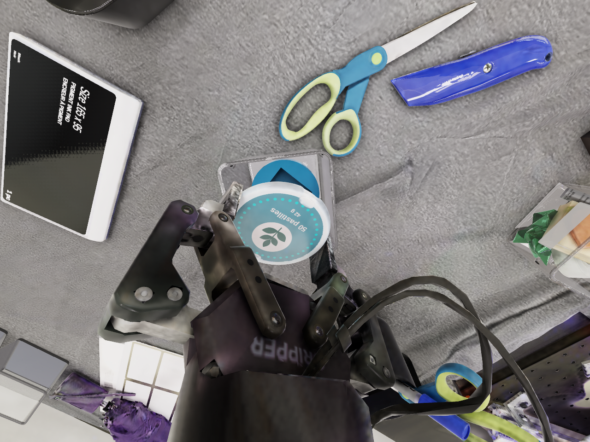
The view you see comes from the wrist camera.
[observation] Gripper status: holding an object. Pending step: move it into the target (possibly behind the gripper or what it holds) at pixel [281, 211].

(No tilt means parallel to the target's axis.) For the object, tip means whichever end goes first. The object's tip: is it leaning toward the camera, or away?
toward
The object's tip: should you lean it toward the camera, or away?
away
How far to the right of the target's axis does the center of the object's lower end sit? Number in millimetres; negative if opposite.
0.4
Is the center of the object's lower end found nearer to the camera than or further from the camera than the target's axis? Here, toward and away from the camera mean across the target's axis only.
Nearer
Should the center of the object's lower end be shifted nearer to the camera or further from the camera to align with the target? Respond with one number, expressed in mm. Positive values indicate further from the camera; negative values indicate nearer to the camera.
5.4
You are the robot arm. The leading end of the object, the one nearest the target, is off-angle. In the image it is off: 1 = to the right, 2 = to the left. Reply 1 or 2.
2
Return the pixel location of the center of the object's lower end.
(278, 226)
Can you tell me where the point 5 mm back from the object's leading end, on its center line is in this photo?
(278, 231)
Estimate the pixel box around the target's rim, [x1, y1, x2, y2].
[218, 152, 336, 260]
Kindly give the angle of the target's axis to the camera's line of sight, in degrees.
22
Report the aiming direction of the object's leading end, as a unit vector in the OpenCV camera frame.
[-0.03, -0.63, 0.78]
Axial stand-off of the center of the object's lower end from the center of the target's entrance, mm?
44.0 mm
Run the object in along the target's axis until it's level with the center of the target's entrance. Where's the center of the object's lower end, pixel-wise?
(283, 206)
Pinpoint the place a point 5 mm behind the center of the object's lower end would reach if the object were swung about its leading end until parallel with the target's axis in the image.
(277, 229)
